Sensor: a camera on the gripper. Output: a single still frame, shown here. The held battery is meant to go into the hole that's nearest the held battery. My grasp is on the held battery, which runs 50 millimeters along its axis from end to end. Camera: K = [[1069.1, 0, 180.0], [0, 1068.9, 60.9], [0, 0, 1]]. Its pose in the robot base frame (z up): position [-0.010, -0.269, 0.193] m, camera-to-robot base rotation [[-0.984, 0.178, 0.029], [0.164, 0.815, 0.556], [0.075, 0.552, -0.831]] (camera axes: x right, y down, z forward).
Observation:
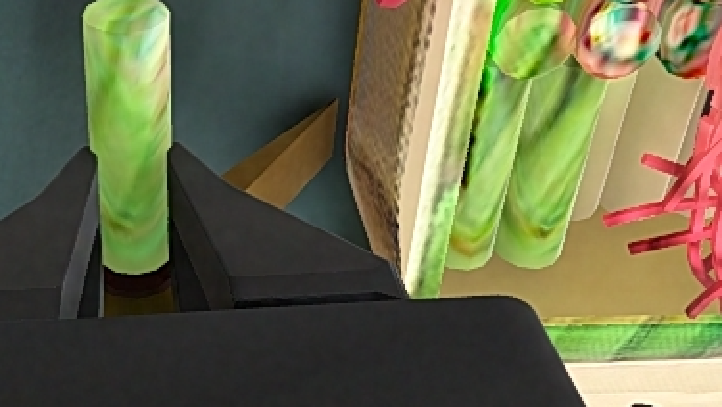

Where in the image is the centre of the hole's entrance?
[135, 261]
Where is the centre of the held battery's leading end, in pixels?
[135, 253]
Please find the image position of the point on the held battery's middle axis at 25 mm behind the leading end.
[130, 138]
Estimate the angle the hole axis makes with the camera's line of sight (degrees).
45.8
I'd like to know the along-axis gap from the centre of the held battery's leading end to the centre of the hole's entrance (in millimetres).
1.9
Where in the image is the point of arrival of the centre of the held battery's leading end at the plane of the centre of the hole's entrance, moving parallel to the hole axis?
[135, 261]
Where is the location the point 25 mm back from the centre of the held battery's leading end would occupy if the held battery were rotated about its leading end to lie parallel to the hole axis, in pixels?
[132, 145]
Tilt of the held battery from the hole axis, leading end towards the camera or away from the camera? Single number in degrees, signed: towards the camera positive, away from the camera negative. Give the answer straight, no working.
4.8
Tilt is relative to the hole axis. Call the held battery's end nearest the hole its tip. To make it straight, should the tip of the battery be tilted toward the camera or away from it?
The tip should be tilted 4.8° away from the camera.
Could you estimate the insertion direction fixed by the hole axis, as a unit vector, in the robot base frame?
[0.17, 0.99, 0.00]
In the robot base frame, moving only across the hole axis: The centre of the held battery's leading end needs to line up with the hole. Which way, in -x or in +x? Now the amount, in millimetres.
0.0 mm
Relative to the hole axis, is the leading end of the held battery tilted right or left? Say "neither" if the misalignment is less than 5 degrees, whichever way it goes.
neither
